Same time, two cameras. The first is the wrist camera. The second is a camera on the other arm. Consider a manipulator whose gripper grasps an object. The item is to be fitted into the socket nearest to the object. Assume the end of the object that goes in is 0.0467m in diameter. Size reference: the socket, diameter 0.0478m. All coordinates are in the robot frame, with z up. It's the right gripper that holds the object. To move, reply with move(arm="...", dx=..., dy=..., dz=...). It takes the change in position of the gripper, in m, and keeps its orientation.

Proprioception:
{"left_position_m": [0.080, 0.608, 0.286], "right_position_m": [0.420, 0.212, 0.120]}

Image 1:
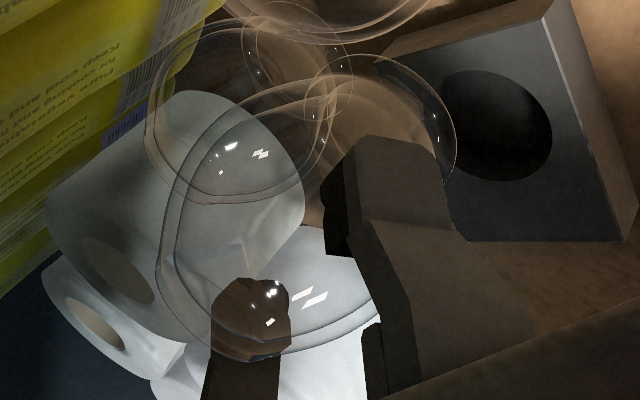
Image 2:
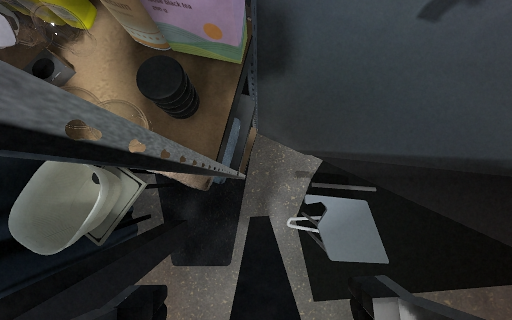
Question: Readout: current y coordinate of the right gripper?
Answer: 0.212
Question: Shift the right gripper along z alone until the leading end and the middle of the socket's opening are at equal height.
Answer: move(arm="right", dx=0.000, dy=0.000, dz=-0.052)
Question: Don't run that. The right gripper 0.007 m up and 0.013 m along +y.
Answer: move(arm="right", dx=0.000, dy=0.013, dz=0.007)
